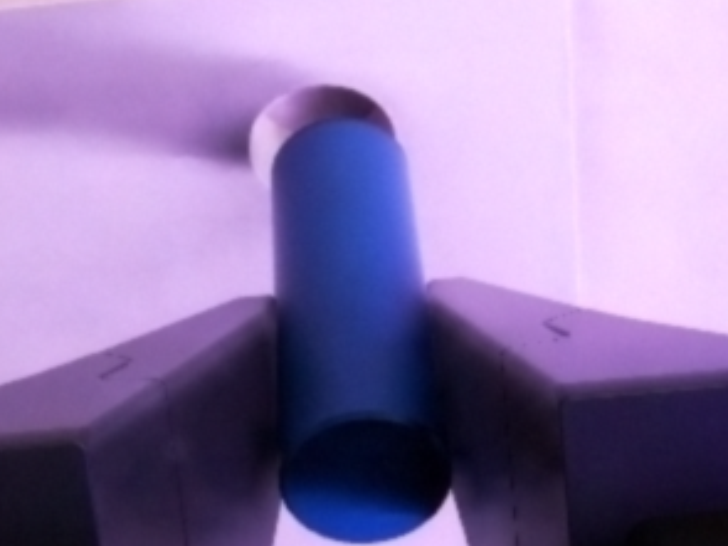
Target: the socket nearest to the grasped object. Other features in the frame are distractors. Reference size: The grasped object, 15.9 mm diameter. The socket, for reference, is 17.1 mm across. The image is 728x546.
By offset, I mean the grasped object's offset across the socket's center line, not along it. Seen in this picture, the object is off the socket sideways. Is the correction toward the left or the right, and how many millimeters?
Toward the left, 2 mm

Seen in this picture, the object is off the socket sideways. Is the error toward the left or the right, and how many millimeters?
Toward the right, 2 mm

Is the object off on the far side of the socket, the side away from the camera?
No

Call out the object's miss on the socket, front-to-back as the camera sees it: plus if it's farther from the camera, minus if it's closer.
-3 mm

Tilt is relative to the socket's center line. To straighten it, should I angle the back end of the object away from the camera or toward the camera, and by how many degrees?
Away from the camera, 4 degrees
